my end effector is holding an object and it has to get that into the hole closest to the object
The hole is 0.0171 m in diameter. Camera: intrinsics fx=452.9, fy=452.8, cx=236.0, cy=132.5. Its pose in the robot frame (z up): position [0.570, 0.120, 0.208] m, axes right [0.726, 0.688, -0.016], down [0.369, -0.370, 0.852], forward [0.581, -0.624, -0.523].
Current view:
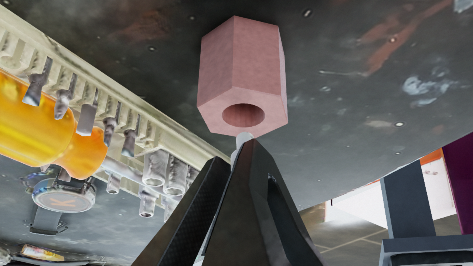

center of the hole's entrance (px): [243, 115]
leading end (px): [245, 137]
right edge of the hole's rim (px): [265, 116]
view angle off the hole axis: 56 degrees
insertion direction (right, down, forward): [0.02, -0.85, 0.52]
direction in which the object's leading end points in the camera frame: [-0.03, -0.66, 0.75]
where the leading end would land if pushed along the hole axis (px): [245, 120]
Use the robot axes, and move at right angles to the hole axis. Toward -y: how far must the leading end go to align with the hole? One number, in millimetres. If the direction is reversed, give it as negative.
-2.1
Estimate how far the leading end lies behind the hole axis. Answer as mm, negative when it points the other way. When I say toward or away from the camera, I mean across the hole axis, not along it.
3.6
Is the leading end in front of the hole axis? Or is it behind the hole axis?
behind
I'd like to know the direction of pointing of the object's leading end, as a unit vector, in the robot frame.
[0.17, -0.25, -0.95]
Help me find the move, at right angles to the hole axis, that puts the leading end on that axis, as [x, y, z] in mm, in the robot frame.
[-3.0, 2.1, 0.0]
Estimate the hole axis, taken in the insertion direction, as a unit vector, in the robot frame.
[0.00, 0.00, -1.00]
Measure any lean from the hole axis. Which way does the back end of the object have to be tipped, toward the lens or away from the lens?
Away from the lens
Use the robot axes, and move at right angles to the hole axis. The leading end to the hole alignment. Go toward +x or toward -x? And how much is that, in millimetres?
-x, 3.0 mm
